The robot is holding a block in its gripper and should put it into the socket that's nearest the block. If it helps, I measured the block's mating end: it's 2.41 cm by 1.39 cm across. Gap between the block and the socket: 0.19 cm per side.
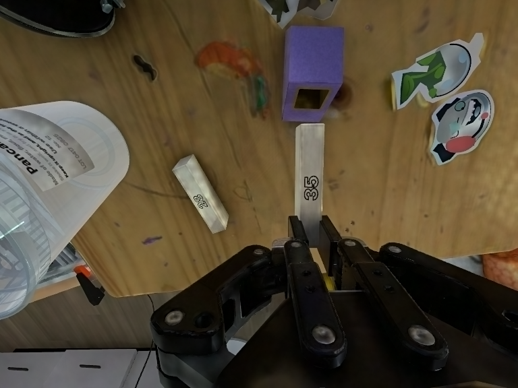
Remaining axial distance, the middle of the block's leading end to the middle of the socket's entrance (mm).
18 mm

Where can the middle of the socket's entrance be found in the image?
(310, 99)

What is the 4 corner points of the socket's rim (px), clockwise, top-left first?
(299, 88), (329, 89), (319, 109), (293, 108)

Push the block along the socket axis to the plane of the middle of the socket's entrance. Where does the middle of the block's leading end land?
(310, 96)

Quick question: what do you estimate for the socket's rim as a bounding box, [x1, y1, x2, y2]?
[293, 88, 329, 109]

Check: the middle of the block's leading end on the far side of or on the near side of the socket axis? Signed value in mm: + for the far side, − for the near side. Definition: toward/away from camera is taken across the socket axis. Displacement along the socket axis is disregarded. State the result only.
-4

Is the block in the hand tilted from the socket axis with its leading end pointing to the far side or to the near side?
near side

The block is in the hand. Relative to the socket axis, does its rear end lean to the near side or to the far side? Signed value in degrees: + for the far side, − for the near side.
14

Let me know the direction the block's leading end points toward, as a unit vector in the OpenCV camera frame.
[-0.01, -0.99, -0.17]

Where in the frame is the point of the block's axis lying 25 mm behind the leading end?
(308, 166)

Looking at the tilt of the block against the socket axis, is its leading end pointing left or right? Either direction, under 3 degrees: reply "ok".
ok

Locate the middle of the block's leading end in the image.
(309, 125)

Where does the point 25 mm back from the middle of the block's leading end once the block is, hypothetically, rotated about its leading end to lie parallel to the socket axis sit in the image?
(307, 165)
